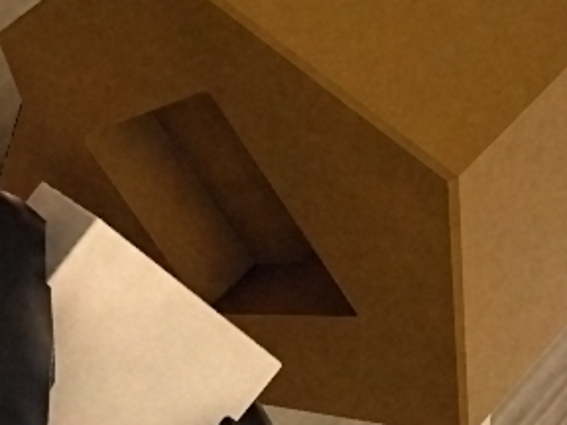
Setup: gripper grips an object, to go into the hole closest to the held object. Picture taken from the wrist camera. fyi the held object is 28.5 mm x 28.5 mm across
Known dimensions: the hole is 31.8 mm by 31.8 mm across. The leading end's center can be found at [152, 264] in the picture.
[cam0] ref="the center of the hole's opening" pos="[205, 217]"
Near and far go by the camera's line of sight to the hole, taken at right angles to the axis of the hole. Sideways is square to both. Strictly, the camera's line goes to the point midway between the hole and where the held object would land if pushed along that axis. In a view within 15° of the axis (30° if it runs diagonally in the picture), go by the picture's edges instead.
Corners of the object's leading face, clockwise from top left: [41, 180], [98, 217], [284, 365], [193, 300]
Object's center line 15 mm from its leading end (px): [78, 358]
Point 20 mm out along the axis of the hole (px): [96, 317]
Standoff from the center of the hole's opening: 10 mm

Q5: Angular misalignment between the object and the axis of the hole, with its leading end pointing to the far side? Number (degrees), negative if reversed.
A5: -23

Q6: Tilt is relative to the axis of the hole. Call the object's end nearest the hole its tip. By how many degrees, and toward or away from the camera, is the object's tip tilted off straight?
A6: 23 degrees, toward the camera.

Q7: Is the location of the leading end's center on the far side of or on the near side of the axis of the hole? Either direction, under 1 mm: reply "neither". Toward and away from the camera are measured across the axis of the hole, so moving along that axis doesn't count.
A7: neither

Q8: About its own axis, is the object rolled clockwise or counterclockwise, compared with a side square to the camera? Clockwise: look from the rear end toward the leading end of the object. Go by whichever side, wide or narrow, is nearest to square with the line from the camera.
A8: Clockwise

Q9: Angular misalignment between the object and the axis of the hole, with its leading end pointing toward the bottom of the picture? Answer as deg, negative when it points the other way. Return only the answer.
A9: -9

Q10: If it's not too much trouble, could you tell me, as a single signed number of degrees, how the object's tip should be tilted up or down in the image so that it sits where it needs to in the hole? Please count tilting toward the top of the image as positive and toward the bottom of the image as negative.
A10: -9°
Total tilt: 25 degrees
